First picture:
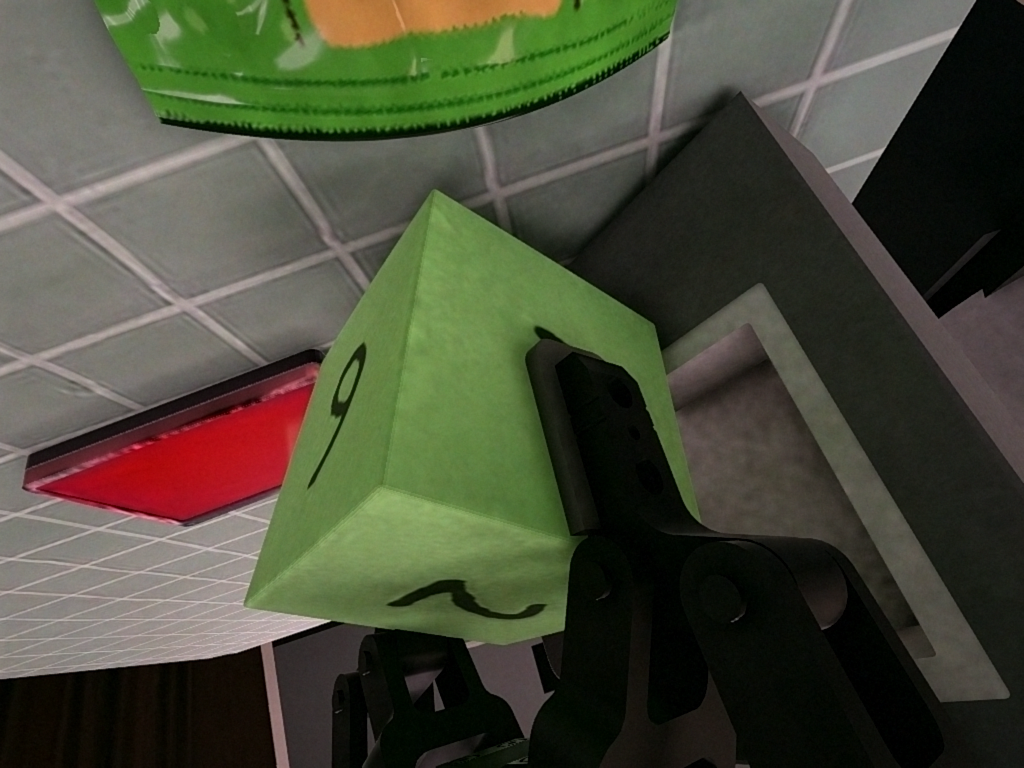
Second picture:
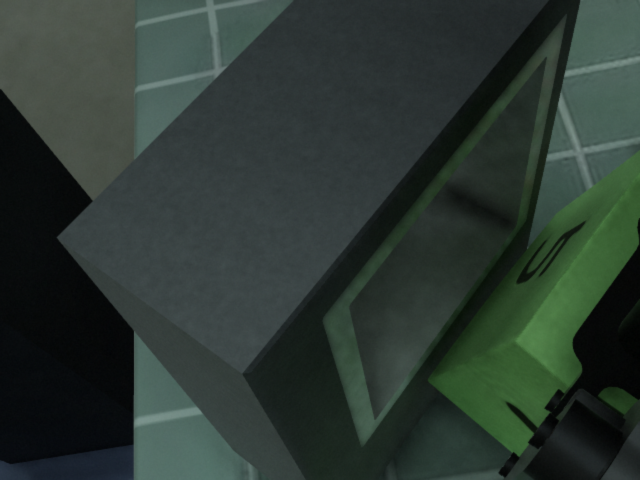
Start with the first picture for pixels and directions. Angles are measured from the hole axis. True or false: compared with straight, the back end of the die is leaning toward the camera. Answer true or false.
false
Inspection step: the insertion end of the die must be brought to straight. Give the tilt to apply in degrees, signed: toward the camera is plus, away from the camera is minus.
-2°
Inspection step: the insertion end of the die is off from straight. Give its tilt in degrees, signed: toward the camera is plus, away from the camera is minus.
2°
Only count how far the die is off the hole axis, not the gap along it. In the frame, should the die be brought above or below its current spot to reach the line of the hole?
Below
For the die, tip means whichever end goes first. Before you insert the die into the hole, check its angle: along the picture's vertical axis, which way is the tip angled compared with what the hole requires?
Down
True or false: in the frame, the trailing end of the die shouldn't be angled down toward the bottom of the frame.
False
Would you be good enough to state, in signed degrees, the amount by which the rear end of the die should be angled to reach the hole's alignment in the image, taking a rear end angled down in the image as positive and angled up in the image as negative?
+19°
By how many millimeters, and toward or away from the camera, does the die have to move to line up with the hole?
22 mm toward the camera.
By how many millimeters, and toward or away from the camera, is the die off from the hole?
22 mm away from the camera.
